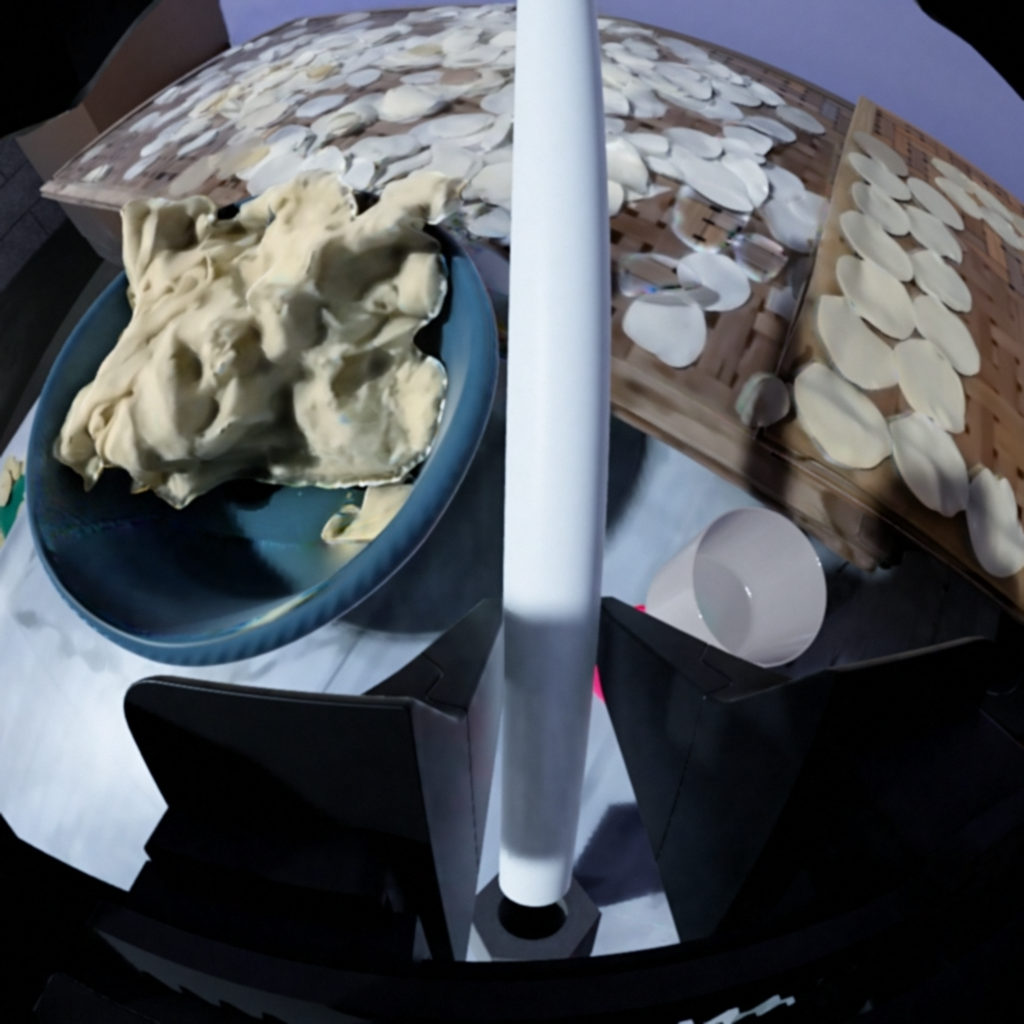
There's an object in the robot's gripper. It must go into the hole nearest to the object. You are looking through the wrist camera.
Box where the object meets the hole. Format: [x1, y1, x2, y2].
[350, 640, 730, 1020]
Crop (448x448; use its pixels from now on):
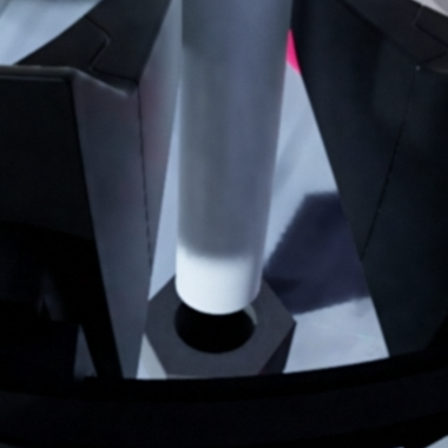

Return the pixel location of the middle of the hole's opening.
(215, 320)

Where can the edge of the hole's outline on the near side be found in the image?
(213, 353)

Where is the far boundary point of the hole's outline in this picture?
(216, 289)

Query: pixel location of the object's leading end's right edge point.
(259, 284)

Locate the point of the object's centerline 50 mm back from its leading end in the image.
(229, 126)

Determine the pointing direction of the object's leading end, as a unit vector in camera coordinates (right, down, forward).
[-0.02, 0.99, 0.15]

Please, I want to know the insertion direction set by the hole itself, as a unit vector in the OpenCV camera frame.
[0.01, 0.97, 0.24]

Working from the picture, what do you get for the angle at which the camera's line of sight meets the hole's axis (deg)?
30 degrees

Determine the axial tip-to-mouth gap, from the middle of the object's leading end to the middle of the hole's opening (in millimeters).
29.4 mm

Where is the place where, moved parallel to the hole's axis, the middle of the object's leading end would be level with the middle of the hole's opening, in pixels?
(215, 337)

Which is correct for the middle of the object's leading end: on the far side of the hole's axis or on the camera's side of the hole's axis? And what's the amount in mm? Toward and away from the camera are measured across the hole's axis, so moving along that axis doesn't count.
camera's side, 6.0 mm

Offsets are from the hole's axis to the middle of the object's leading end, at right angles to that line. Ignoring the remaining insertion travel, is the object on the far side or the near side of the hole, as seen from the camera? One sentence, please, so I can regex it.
It is on the near side.

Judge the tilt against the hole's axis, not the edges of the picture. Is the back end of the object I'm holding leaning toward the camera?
No.

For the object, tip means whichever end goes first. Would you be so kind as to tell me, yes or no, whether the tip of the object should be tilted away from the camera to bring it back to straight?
Yes

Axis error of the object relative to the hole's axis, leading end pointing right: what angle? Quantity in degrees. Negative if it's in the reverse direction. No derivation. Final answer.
-1
